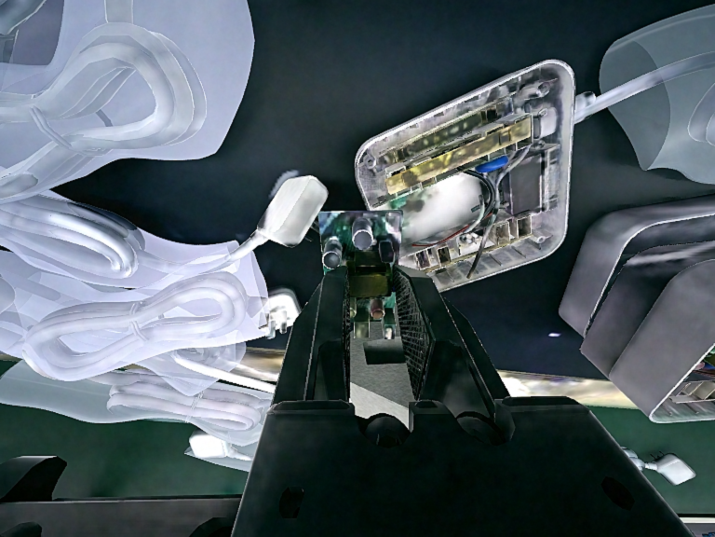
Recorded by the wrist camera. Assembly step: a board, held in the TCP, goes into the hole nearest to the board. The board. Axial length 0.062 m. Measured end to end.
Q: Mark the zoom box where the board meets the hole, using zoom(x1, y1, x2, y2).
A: zoom(220, 140, 470, 390)
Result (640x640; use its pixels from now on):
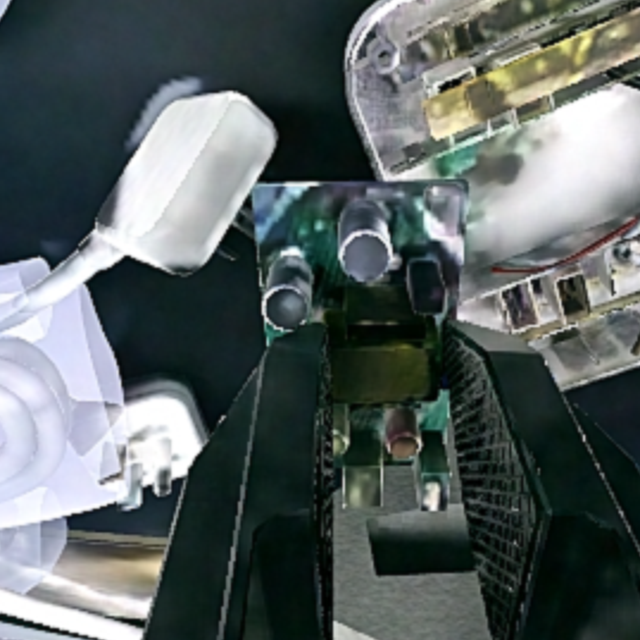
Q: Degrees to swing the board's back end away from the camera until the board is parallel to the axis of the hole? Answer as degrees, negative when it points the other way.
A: +1
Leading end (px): (362, 487)
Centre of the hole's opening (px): (456, 537)
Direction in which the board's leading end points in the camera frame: [0.01, 0.85, 0.53]
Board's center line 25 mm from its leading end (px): (362, 390)
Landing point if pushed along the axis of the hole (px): (370, 540)
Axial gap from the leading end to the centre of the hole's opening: 16.1 mm
